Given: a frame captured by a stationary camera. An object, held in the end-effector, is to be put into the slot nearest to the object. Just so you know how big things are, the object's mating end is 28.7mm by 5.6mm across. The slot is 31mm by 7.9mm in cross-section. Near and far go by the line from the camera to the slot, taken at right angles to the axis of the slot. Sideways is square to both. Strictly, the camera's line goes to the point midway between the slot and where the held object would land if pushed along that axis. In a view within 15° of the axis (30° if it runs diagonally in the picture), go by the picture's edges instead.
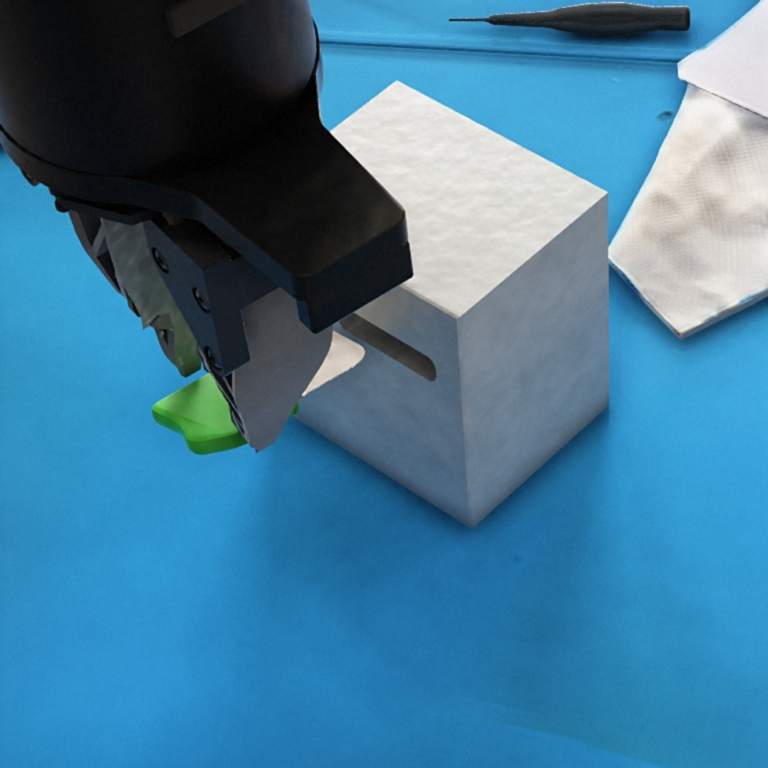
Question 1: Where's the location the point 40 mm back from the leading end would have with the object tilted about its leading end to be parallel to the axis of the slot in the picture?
[225, 435]

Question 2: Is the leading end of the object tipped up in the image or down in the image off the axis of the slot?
down

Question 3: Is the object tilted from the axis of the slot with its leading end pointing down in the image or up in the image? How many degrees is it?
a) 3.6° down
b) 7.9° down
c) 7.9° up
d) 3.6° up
b

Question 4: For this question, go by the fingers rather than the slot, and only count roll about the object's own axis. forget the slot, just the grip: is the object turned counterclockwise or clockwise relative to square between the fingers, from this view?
counterclockwise

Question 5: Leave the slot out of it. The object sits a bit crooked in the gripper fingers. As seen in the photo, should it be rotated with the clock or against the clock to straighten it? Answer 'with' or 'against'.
with

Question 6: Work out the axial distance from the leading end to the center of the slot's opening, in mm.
2.3 mm

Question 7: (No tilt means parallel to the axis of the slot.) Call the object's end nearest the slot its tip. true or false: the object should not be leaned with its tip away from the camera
false

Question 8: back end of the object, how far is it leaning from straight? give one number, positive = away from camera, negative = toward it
+5.8°

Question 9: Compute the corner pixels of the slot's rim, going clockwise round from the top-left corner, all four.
[335, 302], [435, 361], [437, 385], [338, 326]

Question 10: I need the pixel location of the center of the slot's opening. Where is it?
[386, 343]

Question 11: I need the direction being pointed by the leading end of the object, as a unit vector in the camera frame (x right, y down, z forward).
[0.79, -0.48, 0.39]

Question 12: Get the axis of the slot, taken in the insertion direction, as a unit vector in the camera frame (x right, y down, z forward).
[0.67, -0.56, 0.48]

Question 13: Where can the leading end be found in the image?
[344, 337]

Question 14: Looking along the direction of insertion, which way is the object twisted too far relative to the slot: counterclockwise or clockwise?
counterclockwise

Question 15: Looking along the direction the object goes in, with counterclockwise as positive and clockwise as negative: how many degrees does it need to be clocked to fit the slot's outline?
-16.9°

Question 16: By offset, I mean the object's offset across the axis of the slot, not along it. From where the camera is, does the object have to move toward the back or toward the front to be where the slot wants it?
front

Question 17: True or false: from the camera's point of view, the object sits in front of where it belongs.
False

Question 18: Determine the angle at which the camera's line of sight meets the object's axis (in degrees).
67.1°

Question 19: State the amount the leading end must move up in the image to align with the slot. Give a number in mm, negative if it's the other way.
-7.2

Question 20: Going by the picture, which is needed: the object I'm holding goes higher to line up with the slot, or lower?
lower

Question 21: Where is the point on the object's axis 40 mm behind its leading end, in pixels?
[206, 420]

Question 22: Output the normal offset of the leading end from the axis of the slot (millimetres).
11.7 mm
